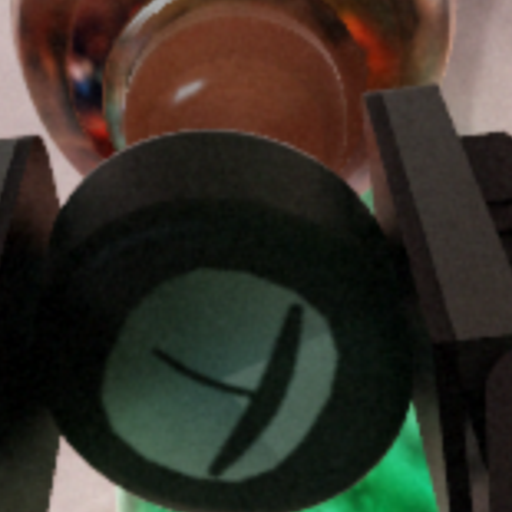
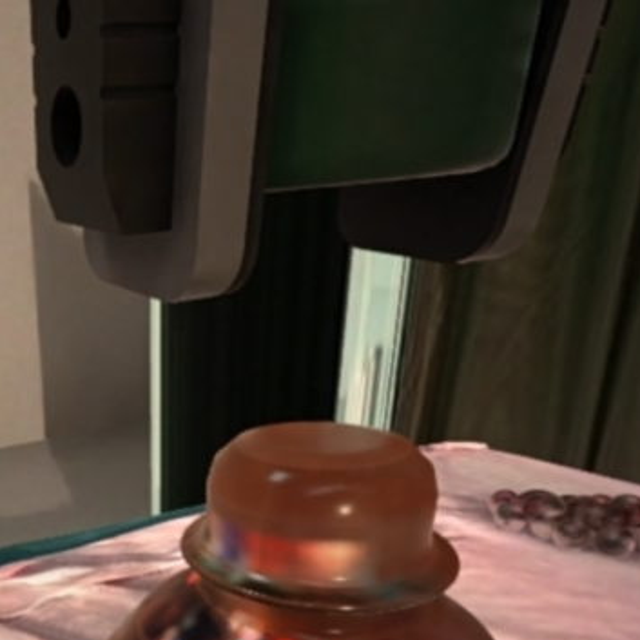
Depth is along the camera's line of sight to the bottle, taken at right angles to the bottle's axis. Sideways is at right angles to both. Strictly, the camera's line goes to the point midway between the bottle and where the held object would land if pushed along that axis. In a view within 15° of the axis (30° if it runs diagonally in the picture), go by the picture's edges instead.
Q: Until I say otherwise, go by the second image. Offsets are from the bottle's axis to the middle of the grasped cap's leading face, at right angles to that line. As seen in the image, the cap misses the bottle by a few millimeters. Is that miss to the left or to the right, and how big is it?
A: To the left, 1.5 mm

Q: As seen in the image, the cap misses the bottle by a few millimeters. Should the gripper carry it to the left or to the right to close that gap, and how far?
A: To the right, 1.5 mm

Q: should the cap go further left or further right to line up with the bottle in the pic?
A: further right

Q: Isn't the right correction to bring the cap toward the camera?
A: No

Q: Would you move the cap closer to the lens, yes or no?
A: No

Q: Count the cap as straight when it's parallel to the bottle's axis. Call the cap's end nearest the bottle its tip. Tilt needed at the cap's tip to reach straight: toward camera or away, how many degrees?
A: Toward, 3.4°

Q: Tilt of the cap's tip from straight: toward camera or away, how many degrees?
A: Away, 3.4°

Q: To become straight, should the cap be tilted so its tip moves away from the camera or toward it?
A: It should be tilted so its tip moves toward the camera.
